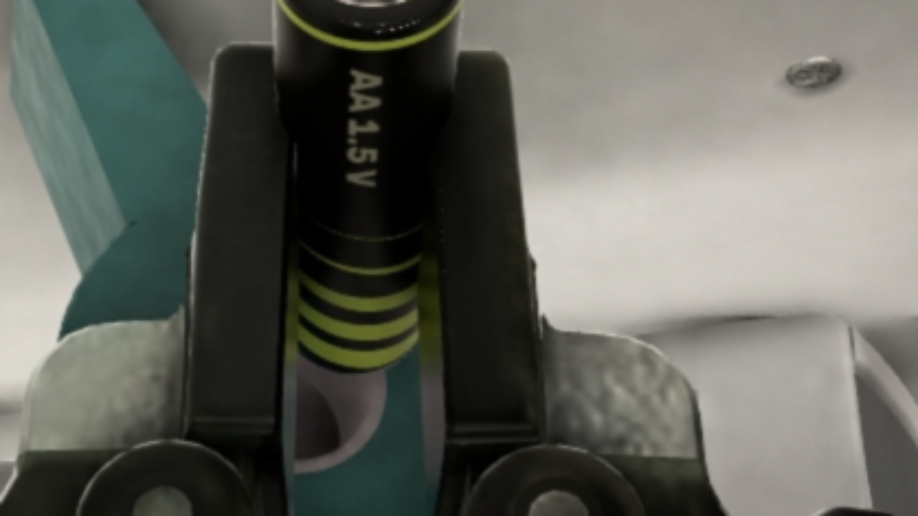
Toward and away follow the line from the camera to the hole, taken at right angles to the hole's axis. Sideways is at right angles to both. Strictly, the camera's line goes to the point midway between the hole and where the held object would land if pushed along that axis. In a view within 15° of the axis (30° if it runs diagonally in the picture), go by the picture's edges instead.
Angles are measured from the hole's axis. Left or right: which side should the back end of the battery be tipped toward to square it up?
Right
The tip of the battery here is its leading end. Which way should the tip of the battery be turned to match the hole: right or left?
Left
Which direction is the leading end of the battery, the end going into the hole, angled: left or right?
right
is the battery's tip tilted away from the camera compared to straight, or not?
no
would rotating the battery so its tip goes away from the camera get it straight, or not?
yes
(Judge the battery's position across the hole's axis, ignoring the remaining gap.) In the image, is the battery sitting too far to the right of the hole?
Yes
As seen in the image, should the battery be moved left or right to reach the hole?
Left
